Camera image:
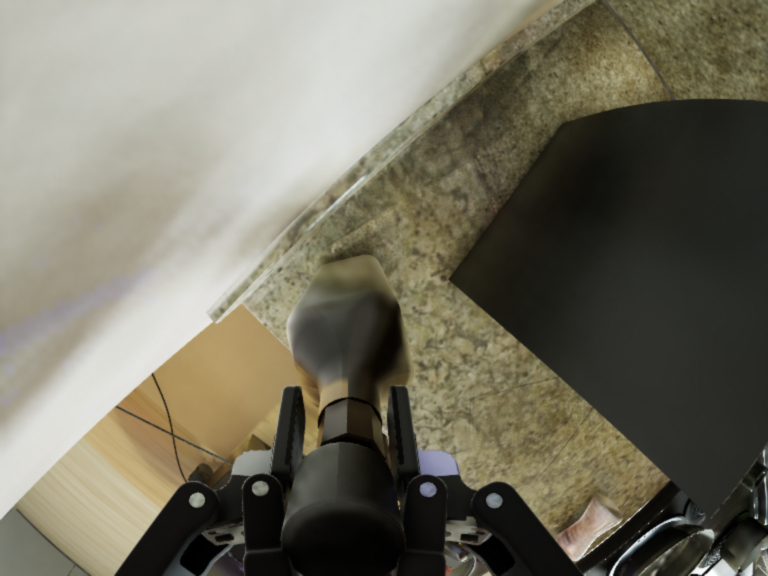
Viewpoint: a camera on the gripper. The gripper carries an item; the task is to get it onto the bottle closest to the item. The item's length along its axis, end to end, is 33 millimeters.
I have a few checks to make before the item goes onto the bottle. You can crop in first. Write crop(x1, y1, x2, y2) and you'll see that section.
crop(210, 326, 460, 576)
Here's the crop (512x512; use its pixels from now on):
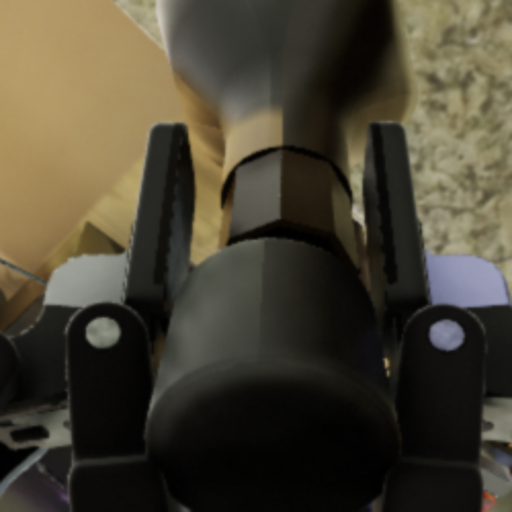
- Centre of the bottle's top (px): [285, 277]
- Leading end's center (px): [274, 319]
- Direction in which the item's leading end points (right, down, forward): [-0.09, -0.06, 0.99]
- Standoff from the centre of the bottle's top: 16.4 mm
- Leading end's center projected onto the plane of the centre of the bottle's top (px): [275, 259]
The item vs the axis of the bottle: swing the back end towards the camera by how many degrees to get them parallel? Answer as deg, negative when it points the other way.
-8
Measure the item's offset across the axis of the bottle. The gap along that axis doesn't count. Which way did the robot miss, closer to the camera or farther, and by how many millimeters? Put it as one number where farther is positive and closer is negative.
-4.0 mm
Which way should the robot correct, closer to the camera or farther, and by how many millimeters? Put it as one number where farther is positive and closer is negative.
+4.0 mm
